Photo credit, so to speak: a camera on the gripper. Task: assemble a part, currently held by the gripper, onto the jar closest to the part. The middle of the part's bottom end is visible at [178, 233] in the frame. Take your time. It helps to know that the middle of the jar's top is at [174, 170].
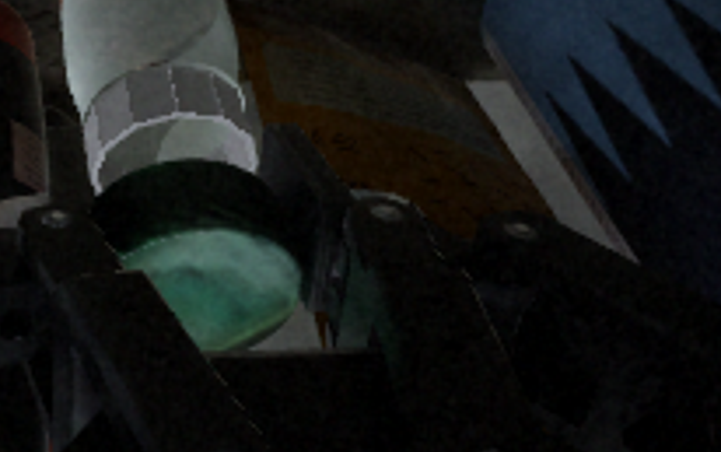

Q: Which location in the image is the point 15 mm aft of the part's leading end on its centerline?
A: [191, 294]
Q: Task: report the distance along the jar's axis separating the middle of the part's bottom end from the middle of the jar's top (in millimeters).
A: 17 mm
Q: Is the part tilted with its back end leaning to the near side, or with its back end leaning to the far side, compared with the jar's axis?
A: Near side
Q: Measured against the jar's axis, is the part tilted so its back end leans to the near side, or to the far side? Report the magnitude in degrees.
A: Near side, 7 deg
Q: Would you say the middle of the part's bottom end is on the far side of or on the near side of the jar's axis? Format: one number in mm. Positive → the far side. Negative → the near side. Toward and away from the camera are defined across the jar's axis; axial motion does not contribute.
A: -2
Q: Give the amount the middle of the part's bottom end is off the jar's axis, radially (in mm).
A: 2 mm
